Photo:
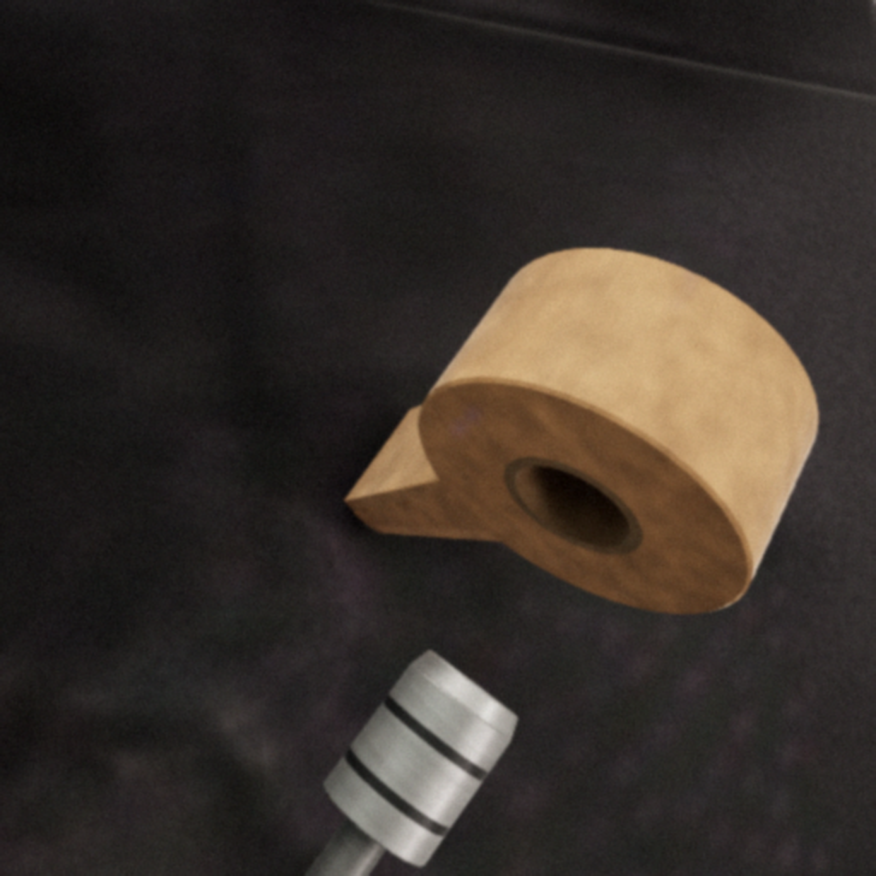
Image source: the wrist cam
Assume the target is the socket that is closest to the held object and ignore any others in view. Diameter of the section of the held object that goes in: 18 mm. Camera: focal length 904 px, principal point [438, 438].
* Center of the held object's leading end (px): [473, 682]
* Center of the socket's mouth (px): [571, 507]
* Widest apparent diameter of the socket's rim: 129 px
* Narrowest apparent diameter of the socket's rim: 56 px
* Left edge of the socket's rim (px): [515, 475]
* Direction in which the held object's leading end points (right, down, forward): [0.60, -0.78, 0.18]
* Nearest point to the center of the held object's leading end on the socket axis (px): [468, 683]
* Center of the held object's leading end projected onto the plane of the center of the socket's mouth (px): [577, 504]
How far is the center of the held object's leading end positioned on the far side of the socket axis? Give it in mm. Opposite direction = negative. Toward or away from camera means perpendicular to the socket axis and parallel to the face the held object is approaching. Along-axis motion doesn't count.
-2
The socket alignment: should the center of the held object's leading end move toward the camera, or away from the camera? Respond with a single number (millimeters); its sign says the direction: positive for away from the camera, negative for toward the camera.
2
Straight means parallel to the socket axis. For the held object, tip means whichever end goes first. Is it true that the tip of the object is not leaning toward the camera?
No
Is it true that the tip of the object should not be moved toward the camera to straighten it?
Yes
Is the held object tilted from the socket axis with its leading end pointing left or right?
Right
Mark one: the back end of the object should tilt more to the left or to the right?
right
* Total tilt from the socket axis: 15.2°
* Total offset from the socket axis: 2 mm
